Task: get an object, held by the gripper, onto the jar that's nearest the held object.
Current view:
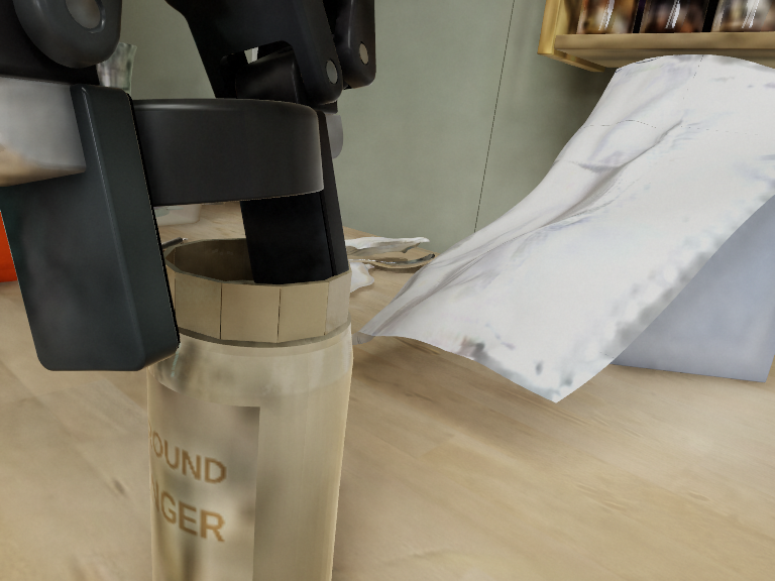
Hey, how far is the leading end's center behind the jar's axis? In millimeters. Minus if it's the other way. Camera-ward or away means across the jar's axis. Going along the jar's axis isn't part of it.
-19
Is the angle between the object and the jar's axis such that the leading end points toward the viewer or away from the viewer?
toward
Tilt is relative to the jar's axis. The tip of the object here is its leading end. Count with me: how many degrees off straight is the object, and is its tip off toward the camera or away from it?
7 degrees, toward the camera.
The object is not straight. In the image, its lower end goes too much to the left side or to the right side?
right
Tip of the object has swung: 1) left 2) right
2
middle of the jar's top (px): [259, 259]
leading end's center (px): [191, 199]
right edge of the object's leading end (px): [323, 189]
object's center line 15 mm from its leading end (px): [179, 114]
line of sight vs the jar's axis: 76 degrees
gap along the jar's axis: 16 mm
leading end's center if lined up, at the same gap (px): [262, 190]
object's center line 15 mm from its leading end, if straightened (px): [192, 114]
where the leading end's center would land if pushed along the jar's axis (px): [190, 281]
